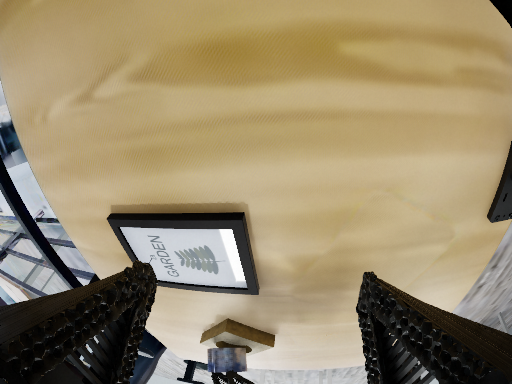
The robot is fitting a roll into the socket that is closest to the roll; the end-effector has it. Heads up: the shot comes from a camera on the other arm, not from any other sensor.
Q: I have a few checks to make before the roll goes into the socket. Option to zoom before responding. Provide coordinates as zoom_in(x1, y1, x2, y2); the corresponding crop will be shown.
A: zoom_in(170, 284, 270, 384)
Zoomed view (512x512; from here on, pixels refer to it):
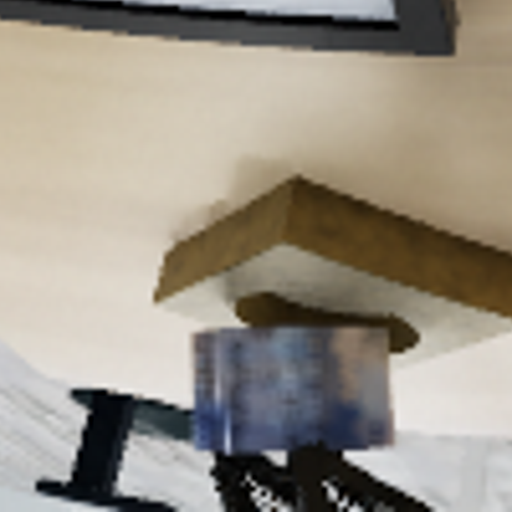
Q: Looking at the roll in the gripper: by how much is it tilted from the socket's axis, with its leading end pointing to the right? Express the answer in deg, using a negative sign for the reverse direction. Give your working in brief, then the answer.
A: Leading end at [289, 333]
50 mm back along its center line: [294, 444]
If it were straight, that would be at [267, 439]
The difference has a component of 27.4 px to the right
At about 2.46 px/mm, that's 27.4 / 2.46 = 11.1 mm
Its back end leans asin(11.1 / 50) = 13° that way, so its leading end points to the left
Answer: -13
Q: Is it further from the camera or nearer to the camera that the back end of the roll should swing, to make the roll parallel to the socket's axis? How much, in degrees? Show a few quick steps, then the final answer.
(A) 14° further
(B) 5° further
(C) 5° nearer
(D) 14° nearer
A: If it were straight, the roll would be seen about 72° from end-on
It's seen about 86° from end-on
Its back end leans 86 - 72 = 14° further from the camera, so its leading end points nearer to the camera
Answer: D
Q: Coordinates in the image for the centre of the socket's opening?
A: [325, 326]
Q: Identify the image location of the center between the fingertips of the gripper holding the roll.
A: [260, 446]
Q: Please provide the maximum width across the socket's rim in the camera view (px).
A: 191
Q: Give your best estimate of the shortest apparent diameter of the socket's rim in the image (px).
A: 55
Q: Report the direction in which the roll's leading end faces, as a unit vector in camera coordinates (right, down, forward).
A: [-0.08, -0.74, 0.67]
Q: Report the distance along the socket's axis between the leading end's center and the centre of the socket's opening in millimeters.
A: Unclear at this size: probably 0 to 37 mm. A closer look would settle it.
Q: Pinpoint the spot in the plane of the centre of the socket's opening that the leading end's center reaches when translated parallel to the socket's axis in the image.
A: [295, 305]
